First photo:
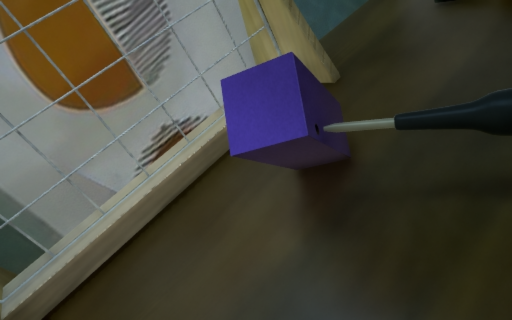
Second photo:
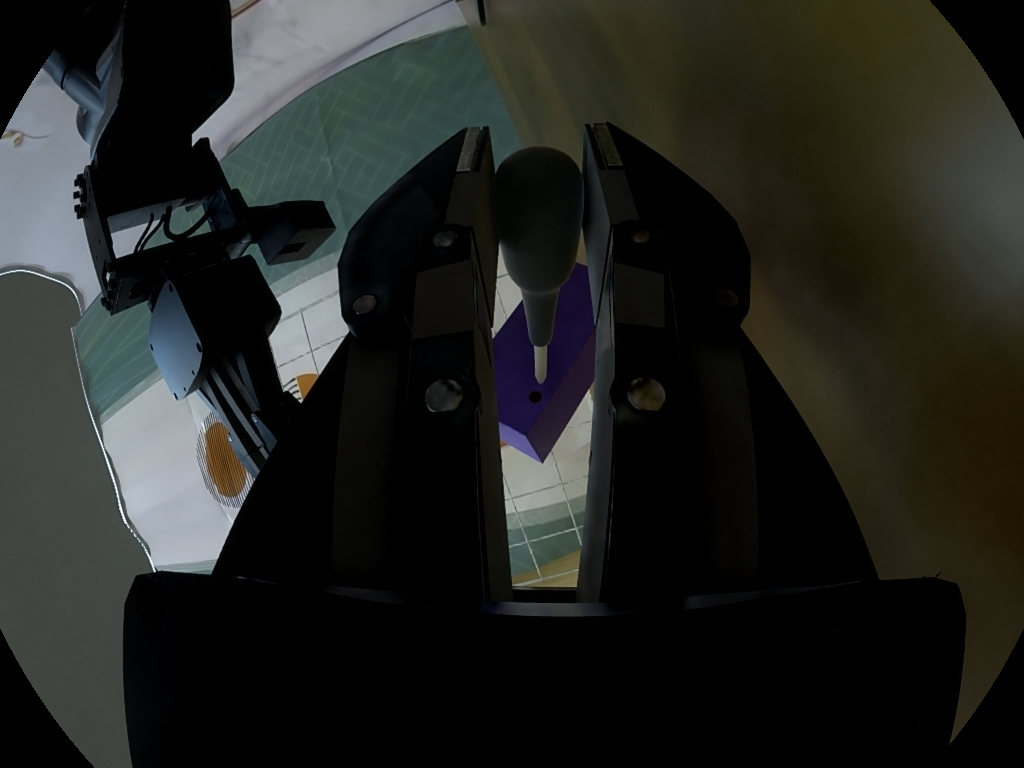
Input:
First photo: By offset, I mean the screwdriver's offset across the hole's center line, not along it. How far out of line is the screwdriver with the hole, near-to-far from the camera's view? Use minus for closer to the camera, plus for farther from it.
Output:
+7 mm
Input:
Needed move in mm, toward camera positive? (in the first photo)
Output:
7 mm
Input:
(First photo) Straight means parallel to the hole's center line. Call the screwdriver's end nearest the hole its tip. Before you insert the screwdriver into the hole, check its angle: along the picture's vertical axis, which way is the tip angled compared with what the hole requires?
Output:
Up
